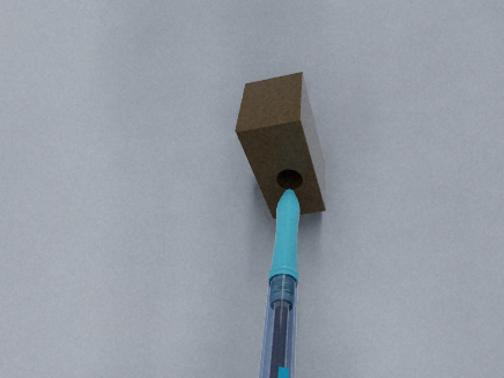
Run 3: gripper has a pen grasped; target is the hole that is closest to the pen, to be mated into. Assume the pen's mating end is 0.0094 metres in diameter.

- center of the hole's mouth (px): [289, 179]
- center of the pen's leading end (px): [289, 185]
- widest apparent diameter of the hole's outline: 26 px
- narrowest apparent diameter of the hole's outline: 20 px
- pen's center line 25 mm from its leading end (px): [287, 224]
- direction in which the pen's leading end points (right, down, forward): [-0.02, -0.73, 0.68]
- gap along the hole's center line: 0.16 cm
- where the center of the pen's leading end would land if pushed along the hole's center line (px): [290, 183]
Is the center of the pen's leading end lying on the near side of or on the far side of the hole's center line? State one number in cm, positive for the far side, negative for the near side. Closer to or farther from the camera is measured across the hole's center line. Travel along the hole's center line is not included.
0.19
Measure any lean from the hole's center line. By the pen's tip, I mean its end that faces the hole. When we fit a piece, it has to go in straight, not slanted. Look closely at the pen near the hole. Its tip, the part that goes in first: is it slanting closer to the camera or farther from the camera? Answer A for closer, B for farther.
B
